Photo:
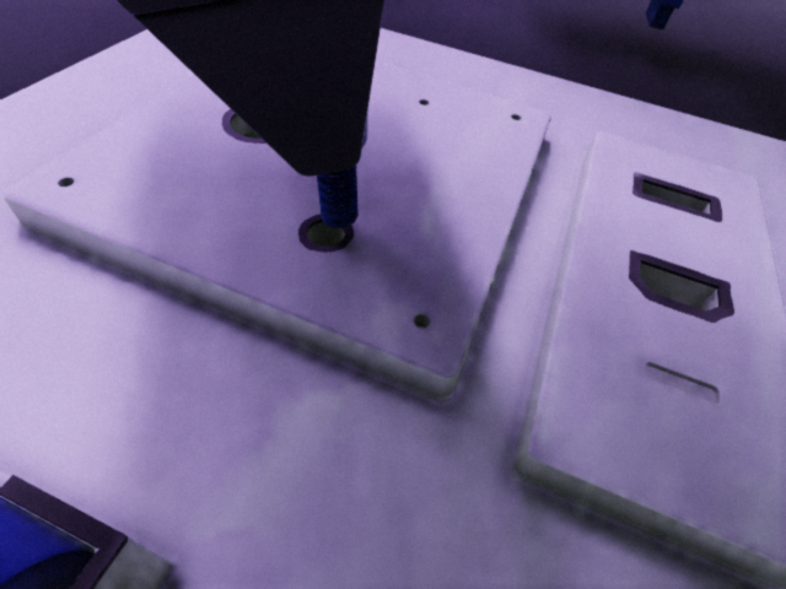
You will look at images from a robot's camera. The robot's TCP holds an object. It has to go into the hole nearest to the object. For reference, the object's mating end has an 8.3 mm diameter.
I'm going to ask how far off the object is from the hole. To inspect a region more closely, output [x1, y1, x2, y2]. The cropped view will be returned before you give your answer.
[270, 130, 400, 260]
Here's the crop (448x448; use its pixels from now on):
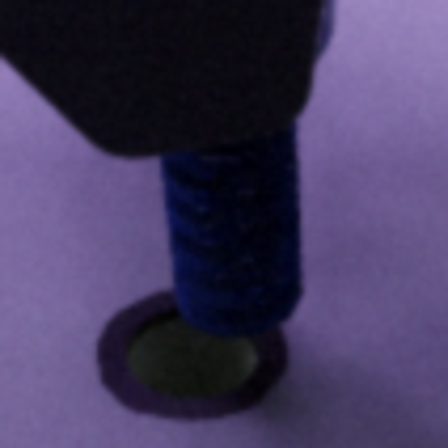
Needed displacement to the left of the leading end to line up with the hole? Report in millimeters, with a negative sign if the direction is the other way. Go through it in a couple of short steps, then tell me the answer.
Leading end at (239, 296), hole at (192, 351)
Gap along the axis ≈ 4.3 mm
Pushed straight in, it lands at (238, 344)
Its miss has a component of 46.5 px to the right
Scale that way ≈ 14.91 px/mm
Offset = 46.5 / 14.91 = 3.1 mm
Answer: +3.1
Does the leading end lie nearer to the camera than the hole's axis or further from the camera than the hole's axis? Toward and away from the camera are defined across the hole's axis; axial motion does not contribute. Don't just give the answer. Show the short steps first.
Leading end at (239, 296), hole at (192, 351)
Gap along the axis ≈ 4.3 mm
Pushed straight in, it lands at (238, 344)
Its miss has a component of 8.2 px further from the camera
Scale that way ≈ 10.28 px/mm
Offset = 8.2 / 10.28 = 0.8 mm
Answer: further
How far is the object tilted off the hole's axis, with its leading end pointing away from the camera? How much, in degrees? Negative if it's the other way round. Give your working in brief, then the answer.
Leading end at (239, 296)
10 mm back along its center line: (230, 173)
If it were straight, that would be at (241, 171)
The difference has a component of 2.4 px nearer to the camera
At about 10.31 px/mm, that's 2.4 / 10.31 = 0.2 mm
Its top leans asin(0.2 / 10) = 1° that way, so its leading end points further from the camera
Answer: +1
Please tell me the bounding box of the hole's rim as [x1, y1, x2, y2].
[125, 307, 257, 398]
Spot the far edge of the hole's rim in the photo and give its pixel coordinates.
(192, 307)
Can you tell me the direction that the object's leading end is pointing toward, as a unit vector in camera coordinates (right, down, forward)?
[-0.04, 0.60, 0.80]
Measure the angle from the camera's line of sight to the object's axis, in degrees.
47°
